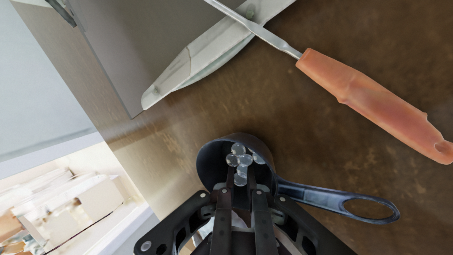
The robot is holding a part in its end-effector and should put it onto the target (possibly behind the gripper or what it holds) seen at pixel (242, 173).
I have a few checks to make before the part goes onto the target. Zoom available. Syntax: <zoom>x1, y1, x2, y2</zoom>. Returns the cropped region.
<zoom>180, 130, 280, 230</zoom>
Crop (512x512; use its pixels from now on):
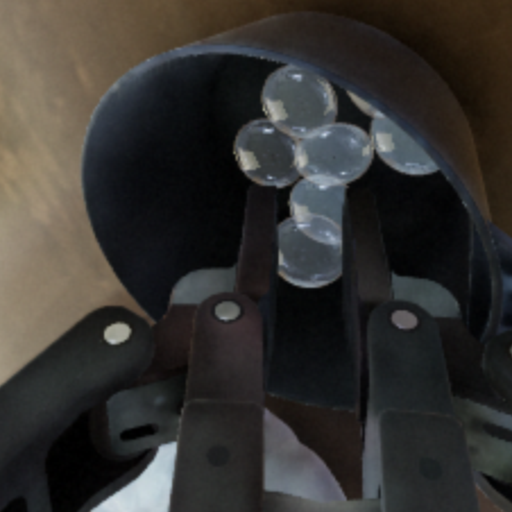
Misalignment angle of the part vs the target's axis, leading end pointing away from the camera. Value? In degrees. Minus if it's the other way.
10.9
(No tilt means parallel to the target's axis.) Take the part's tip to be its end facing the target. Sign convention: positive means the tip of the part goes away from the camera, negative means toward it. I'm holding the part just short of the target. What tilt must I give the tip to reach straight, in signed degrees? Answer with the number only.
-10.9
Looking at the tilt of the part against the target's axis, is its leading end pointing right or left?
Left
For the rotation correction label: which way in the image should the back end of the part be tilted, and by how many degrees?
Left, 18.0°
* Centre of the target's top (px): (318, 223)
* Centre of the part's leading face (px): (309, 240)
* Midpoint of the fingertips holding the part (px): (310, 222)
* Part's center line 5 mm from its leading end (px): (309, 254)
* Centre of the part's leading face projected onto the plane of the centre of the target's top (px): (318, 223)
